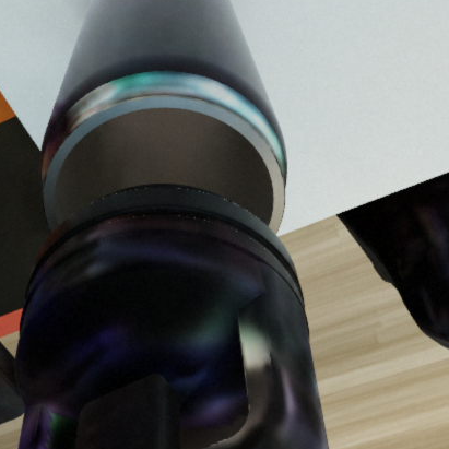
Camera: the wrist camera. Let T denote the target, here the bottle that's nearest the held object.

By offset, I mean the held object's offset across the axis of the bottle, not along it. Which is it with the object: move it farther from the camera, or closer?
Move it closer to the camera, 13 mm.
